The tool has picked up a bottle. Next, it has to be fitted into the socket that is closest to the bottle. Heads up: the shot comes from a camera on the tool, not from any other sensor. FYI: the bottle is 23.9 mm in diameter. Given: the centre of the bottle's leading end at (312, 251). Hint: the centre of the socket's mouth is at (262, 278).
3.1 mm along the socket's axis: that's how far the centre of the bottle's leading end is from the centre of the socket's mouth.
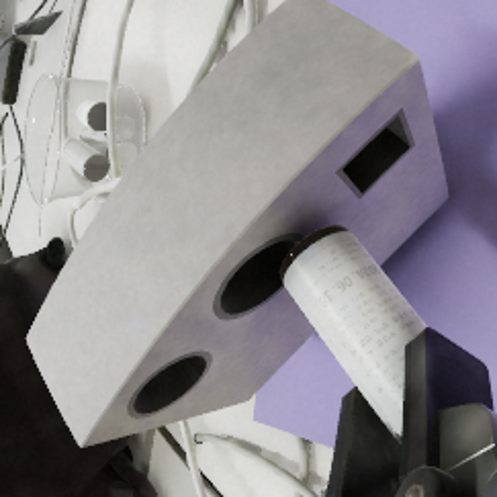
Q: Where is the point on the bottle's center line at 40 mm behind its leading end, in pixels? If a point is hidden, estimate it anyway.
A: (398, 365)
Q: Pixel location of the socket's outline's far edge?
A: (276, 290)
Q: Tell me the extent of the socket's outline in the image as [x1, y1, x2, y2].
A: [220, 240, 301, 314]
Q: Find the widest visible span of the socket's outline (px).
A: 102 px
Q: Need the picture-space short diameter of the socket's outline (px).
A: 42 px
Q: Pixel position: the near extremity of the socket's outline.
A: (244, 263)
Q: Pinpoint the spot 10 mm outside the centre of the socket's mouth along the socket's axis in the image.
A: (284, 304)
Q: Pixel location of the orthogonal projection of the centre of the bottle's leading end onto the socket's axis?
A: (268, 286)
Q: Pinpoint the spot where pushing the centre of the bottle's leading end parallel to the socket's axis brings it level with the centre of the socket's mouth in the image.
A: (305, 244)
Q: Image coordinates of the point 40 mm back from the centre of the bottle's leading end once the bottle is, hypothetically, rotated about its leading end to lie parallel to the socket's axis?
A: (410, 355)
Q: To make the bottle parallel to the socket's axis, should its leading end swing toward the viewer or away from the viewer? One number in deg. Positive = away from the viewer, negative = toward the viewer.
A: -2
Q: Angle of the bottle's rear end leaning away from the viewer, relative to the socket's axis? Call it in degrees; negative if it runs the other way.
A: -2
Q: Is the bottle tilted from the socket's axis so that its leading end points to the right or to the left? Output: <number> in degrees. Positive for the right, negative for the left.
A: 6
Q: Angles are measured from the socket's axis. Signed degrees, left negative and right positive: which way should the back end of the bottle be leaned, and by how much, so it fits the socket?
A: +6°
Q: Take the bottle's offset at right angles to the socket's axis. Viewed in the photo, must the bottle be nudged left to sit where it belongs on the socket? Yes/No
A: Yes
